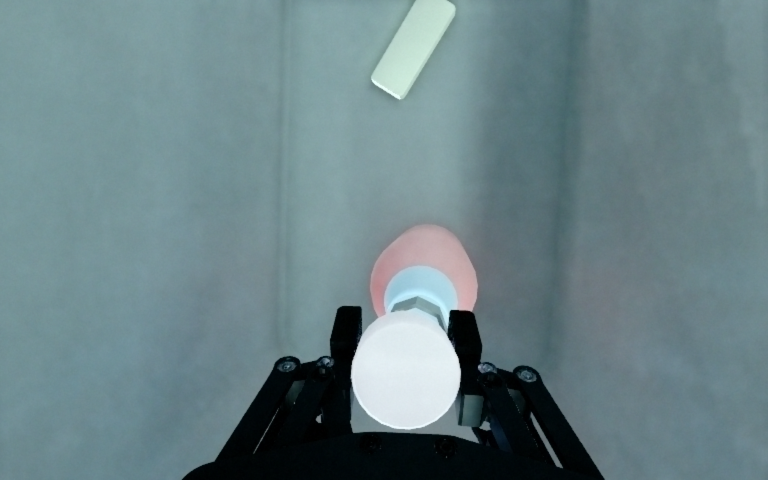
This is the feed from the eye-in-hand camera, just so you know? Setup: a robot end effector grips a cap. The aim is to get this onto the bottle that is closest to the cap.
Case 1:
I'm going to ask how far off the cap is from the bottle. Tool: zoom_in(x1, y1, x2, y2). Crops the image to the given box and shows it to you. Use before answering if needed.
zoom_in(320, 290, 480, 450)
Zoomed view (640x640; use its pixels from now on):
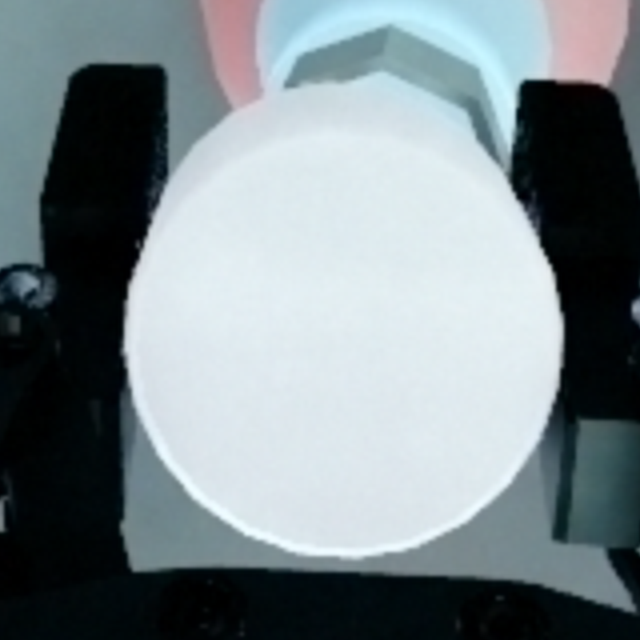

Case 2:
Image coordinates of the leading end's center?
(338, 276)

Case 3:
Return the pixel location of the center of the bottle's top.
(376, 189)

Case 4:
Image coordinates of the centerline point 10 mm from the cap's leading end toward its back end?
(341, 314)

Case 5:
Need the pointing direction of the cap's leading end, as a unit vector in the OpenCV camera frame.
[0.03, 0.01, 1.00]

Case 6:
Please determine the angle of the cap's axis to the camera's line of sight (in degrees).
15

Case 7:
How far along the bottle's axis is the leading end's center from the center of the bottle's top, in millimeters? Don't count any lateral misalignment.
23.6 mm

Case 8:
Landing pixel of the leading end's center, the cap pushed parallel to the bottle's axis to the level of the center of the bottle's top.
(358, 183)

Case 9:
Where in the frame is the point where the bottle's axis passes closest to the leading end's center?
(359, 283)

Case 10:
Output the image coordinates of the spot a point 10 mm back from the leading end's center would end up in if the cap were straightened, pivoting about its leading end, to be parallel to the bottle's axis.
(327, 326)

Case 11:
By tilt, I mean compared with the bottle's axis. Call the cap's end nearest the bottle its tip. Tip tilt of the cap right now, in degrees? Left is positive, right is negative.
+4°

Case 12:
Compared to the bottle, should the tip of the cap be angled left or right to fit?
Right.

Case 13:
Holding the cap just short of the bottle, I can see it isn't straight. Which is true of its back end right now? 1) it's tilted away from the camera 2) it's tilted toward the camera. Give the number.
2

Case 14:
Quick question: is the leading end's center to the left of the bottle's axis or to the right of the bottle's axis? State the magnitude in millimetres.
1.6 mm left
